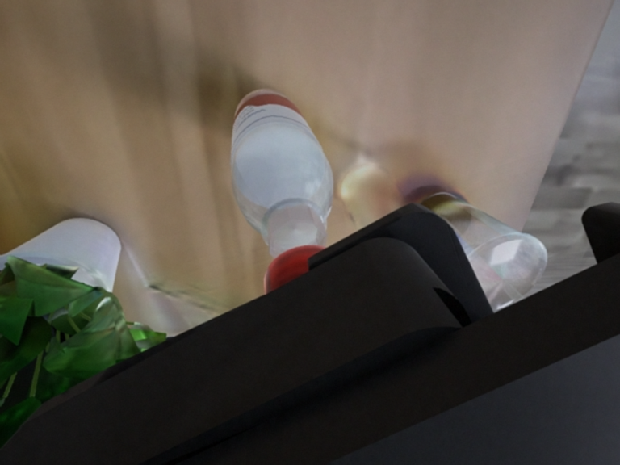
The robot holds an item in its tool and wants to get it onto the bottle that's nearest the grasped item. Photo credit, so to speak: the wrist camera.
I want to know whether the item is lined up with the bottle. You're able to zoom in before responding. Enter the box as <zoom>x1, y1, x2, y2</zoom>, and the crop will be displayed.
<zoom>210, 190, 370, 350</zoom>
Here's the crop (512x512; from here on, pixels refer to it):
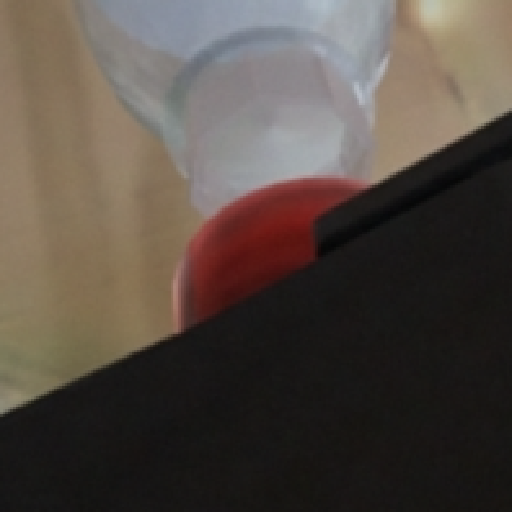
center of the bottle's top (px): (283, 175)
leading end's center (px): (311, 288)
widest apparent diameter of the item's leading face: 273 px
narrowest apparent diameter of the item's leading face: 206 px
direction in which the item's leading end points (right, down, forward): [-0.16, -0.53, 0.84]
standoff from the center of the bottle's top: 27 mm
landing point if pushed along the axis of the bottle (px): (279, 163)
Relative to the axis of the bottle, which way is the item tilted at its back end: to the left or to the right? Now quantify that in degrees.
1° left
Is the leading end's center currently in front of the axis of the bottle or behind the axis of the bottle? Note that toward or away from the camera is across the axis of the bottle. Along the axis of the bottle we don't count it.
in front
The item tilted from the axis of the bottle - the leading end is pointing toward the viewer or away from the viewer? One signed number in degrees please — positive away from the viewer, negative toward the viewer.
0
